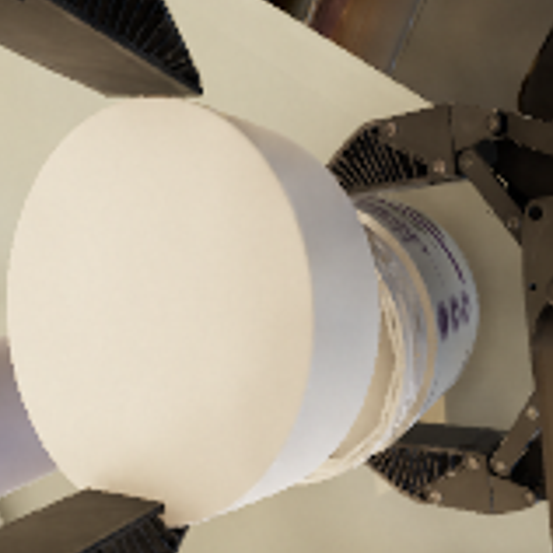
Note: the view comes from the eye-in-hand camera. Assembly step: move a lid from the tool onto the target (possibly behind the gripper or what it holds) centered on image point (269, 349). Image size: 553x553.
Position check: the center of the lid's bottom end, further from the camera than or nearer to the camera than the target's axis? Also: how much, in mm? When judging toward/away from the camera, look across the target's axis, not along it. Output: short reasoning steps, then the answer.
Leading end at [219, 312], target at [269, 349]
Gap along the axis ≈ 34.9 mm
Pushed straight on, it lands at [284, 295]
Its miss has a component of 32.3 px nearer to the camera
Scale that way ≈ 2.66 px/mm
Offset = 32.3 / 2.66 = 12.1 mm
Answer: Nearer, 12.1 mm
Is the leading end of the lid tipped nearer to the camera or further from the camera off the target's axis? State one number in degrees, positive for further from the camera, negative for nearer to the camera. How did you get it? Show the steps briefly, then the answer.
Leading end at [219, 312]
20 mm back along its center line: [159, 314]
If it were straight, that would be at [169, 325]
The difference has a component of 6.3 px further from the camera
At about 3.33 px/mm, that's 6.3 / 3.33 = 1.9 mm
Its rear end leans asin(1.9 / 20) = 5° that way, so its leading end points nearer to the camera
Answer: -5
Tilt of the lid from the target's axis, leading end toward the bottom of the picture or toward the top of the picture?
Down
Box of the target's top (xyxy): [149, 203, 403, 484]
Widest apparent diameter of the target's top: 287 px
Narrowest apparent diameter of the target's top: 244 px
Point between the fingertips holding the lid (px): [201, 310]
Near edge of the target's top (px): [397, 309]
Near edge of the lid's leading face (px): [372, 254]
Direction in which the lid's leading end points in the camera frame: [0.43, -0.04, 0.90]
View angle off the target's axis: 34 degrees
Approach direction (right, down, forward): [0.30, -0.19, 0.94]
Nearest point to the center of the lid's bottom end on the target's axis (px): [203, 375]
